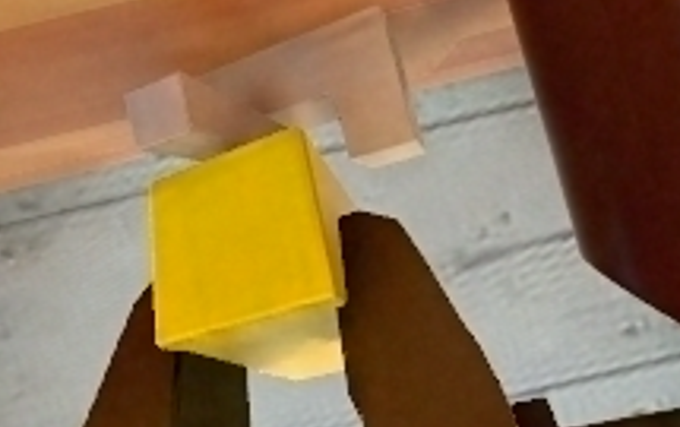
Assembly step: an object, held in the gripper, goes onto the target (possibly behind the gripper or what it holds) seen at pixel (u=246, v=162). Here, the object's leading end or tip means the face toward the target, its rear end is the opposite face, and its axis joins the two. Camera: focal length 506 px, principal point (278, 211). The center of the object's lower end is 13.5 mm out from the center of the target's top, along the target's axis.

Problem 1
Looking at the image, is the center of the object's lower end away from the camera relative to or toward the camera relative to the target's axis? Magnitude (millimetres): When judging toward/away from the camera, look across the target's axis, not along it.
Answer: Can't tell exactly from this view: somewhere between 6 mm toward and 10 mm away. I'd look again from closer, or from another side.
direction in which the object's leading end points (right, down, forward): [-0.15, -0.88, 0.45]
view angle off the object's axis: 64°
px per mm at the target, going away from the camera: 0.8
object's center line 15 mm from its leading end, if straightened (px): (302, 283)

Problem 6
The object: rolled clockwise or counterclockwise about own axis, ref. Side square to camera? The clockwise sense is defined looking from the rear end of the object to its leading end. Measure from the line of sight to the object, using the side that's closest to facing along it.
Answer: counterclockwise

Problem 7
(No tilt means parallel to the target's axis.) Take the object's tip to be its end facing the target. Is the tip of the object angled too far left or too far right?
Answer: Too far right
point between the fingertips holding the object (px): (286, 277)

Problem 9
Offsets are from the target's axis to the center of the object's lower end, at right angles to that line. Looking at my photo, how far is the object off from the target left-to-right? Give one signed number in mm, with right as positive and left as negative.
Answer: +5 mm
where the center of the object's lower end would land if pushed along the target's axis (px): (270, 156)
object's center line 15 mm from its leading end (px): (297, 280)

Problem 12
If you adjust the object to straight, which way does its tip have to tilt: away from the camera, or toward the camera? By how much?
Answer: Toward the camera, 23 degrees

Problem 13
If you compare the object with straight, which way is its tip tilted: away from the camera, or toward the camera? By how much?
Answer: Away from the camera, 23 degrees
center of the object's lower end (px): (285, 216)
